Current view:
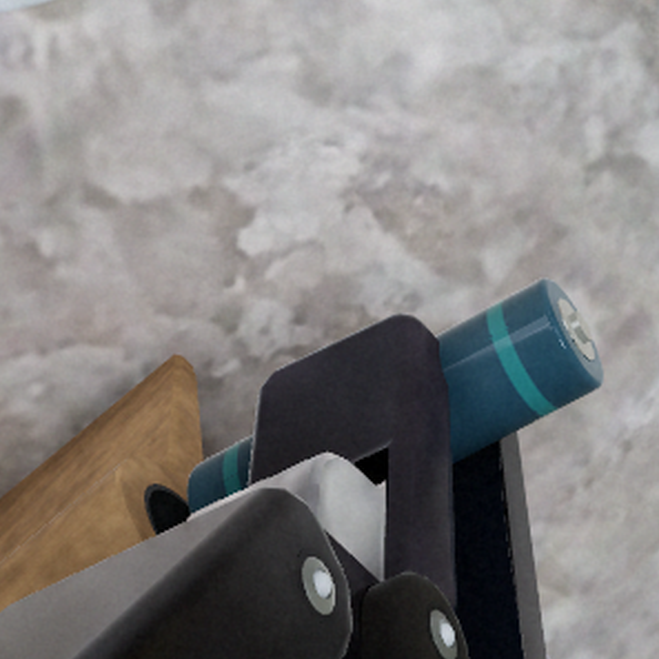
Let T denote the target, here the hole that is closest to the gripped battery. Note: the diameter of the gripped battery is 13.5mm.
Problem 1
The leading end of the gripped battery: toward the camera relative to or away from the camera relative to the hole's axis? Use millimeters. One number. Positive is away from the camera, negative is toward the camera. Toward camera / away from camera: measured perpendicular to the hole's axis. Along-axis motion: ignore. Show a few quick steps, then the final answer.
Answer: Leading end at (217, 519), hole at (189, 539)
Gap along the axis ≈ 5.1 mm
Pushed straight in, it lands at (184, 547)
Its miss has a component of 8.5 px toward the camera
Scale that way ≈ 3.1 px/mm
Offset = 8.5 / 3.1 = 2.7 mm
=> -2.7

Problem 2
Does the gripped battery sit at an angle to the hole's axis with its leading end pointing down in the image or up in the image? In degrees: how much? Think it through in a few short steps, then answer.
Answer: Leading end at (217, 519)
50 mm back along its center line: (580, 326)
If it were straight, that would be at (541, 251)
The difference has a component of 81.1 px down in the image
At about 8.83 px/mm, that's 81.1 / 8.83 = 9.2 mm
Its tail end leans asin(9.2 / 50) = 11° that way, so its leading end points up in the image
=> 11° up

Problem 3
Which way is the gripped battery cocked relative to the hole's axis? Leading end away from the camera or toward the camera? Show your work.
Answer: If it were straight, the gripped battery would be seen about 71° from end-on
It's seen about 62° from end-on
Its tail end leans 71 - 62 = 9° toward the camera, so its leading end points away from the camera
=> away

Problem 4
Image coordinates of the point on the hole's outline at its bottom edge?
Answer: (225, 588)

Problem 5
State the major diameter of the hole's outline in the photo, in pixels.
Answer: 120

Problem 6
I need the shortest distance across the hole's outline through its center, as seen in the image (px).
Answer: 44

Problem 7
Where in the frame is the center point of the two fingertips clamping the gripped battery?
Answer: (390, 400)

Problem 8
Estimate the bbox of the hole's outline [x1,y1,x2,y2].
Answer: [148, 489, 227, 590]

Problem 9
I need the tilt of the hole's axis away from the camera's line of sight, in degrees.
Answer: 70

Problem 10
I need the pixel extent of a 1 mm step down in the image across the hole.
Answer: 8.4

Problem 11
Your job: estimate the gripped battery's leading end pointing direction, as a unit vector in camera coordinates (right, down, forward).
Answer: [-0.84, 0.50, 0.20]

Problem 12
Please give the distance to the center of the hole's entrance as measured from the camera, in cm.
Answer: 18.4 cm

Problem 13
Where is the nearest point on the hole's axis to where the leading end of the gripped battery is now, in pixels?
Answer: (221, 512)
